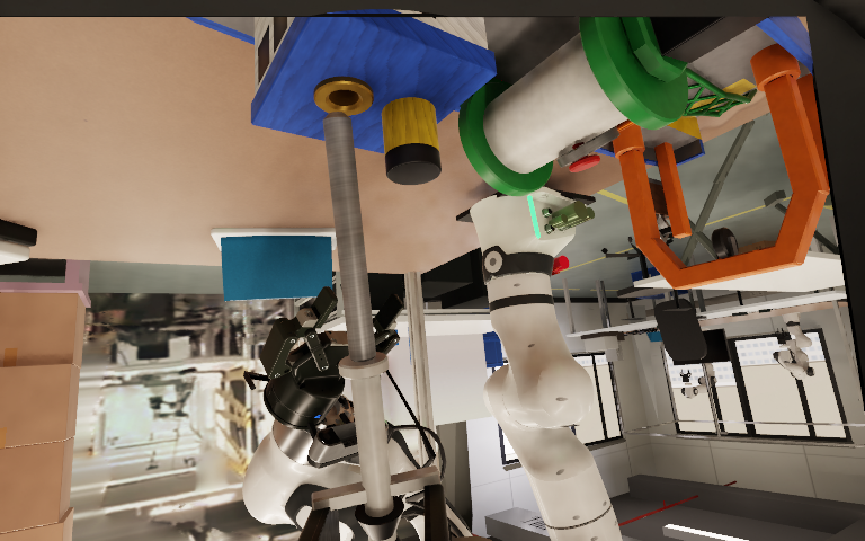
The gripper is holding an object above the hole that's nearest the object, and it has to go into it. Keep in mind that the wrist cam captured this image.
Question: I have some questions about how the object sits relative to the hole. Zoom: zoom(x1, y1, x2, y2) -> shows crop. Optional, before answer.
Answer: zoom(270, 70, 400, 200)
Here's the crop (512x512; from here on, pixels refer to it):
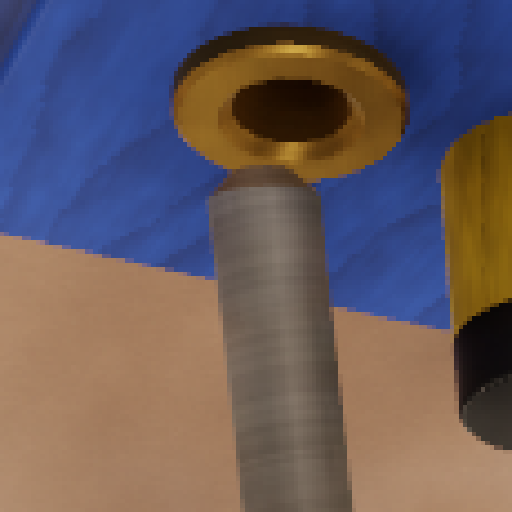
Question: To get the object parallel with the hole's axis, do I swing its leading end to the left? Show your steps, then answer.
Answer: Leading end at (261, 171)
10 mm back along its center line: (276, 314)
If it were straight, that would be at (267, 299)
The difference has a component of 7.7 px to the right
At about 14.25 px/mm, that's 7.7 / 14.25 = 0.5 mm
Its back end leans asin(0.5 / 10) = 3° that way, so its leading end points to the left
Answer: No
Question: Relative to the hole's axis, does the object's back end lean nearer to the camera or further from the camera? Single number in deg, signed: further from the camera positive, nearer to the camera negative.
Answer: 20
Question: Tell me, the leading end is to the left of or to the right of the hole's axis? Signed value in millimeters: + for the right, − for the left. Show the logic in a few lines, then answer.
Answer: Leading end at (261, 171), hole at (292, 121)
Gap along the axis ≈ 4.5 mm
Pushed straight in, it lands at (258, 115)
Its miss has a component of 33.7 px to the left
Scale that way ≈ 14.03 px/mm
Offset = 33.7 / 14.03 = 2.4 mm
Answer: -2.4
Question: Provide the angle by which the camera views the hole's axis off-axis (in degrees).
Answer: 57°
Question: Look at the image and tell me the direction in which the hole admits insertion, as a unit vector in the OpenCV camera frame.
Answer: [-0.09, -0.97, 0.22]
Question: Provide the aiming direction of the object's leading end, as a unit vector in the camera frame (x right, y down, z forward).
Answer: [-0.09, -0.99, -0.13]
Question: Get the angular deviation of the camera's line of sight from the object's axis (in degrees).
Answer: 78°
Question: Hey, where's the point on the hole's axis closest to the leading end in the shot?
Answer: (295, 177)
